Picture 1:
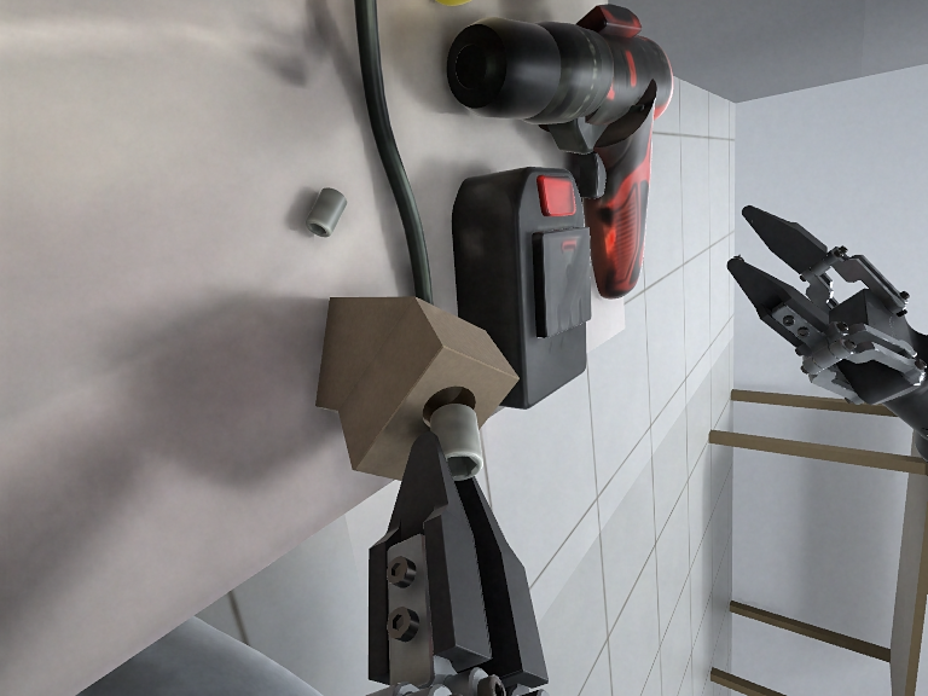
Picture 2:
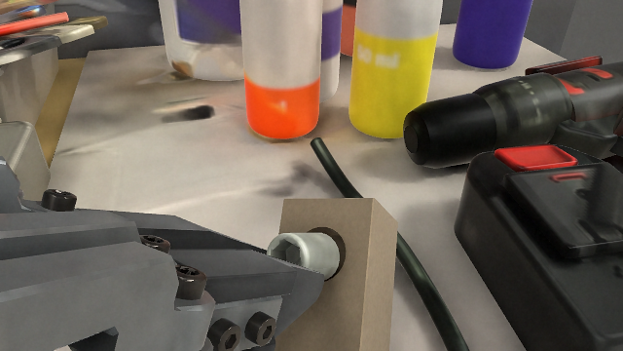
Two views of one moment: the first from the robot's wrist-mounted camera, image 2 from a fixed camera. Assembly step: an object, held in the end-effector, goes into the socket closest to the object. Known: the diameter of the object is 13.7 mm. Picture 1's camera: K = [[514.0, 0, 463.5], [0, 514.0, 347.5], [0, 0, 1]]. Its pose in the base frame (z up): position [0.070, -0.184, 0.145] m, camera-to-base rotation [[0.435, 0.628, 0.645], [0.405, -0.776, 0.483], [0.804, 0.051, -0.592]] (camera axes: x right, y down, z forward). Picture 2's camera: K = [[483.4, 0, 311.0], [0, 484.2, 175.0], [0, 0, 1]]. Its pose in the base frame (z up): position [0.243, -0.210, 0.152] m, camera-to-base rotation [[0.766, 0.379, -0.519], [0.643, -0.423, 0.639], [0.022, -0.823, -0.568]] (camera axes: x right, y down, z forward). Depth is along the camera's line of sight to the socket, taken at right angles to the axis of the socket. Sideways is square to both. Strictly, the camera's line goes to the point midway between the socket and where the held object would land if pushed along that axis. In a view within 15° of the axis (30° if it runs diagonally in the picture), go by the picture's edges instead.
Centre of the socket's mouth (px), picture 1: (449, 408)
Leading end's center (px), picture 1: (453, 417)
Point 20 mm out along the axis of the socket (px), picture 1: (473, 456)
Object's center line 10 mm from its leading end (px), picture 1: (456, 444)
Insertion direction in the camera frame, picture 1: [-0.34, -0.55, 0.76]
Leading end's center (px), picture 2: (320, 256)
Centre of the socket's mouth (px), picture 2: (319, 254)
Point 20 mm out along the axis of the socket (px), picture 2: (289, 238)
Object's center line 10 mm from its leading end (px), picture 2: (301, 257)
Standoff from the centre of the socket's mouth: 2.3 mm
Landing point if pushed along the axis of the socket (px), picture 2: (323, 257)
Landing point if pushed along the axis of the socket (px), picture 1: (450, 412)

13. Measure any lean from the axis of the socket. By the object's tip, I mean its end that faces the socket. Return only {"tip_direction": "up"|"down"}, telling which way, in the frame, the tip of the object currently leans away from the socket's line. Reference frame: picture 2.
{"tip_direction": "up"}

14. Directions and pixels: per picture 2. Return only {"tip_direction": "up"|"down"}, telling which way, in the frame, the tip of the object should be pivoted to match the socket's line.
{"tip_direction": "down"}

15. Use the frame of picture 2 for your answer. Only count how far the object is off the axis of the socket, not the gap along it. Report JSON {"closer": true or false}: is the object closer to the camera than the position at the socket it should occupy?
{"closer": true}

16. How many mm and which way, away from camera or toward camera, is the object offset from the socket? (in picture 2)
1.7 mm toward the camera.

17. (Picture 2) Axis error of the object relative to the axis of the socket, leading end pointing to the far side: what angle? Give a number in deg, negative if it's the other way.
-1
